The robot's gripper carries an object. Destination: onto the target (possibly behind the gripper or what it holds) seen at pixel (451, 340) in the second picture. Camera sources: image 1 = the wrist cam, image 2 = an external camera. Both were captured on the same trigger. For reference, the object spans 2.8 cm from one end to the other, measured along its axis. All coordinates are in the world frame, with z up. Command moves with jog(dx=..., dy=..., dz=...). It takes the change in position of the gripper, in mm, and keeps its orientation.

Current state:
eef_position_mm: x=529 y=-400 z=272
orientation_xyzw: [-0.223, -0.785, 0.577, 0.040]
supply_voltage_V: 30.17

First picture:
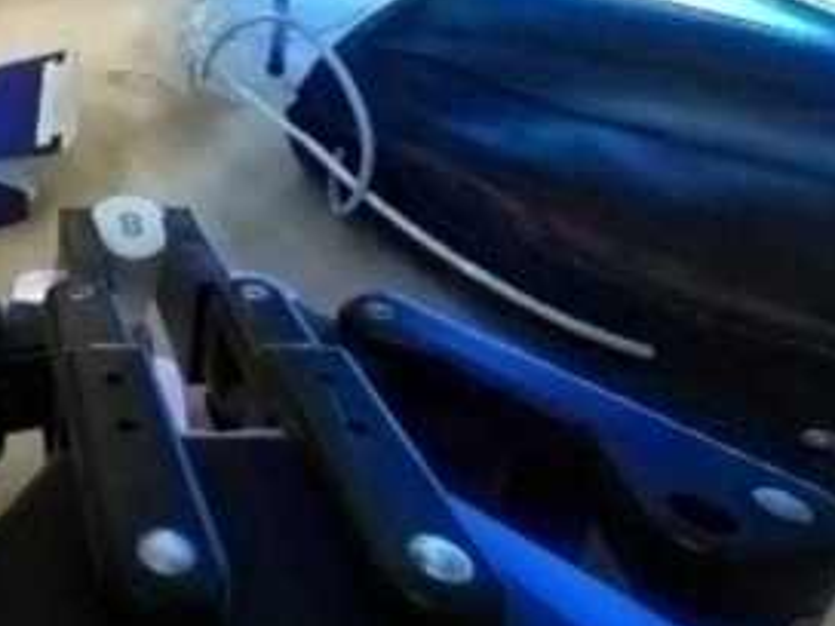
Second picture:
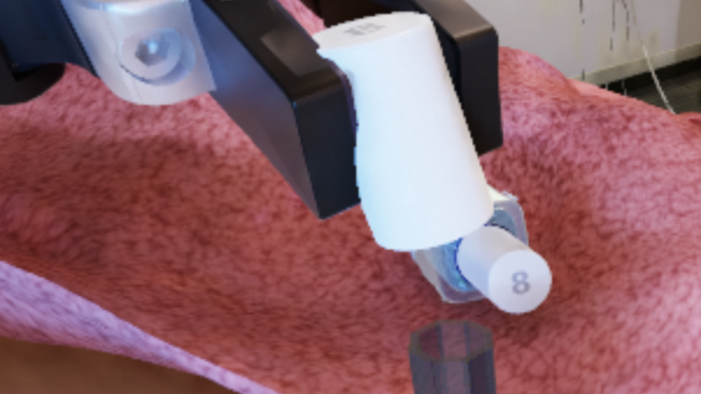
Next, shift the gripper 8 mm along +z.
jog(dx=0, dy=0, dz=8)
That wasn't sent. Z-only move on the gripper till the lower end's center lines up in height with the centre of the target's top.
jog(dx=0, dy=0, dz=-19)
